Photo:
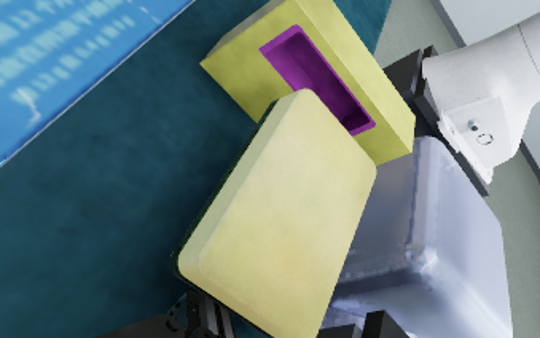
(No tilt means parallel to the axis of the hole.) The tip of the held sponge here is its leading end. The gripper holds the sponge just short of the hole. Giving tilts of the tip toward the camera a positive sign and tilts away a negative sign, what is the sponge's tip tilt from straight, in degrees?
+11°
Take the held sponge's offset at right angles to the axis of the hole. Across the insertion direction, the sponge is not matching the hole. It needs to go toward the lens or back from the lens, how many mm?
Toward the lens, 6.0 mm.
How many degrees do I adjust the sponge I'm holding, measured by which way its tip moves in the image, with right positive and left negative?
-6°
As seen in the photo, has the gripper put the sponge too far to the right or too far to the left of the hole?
It has put it too far to the right.
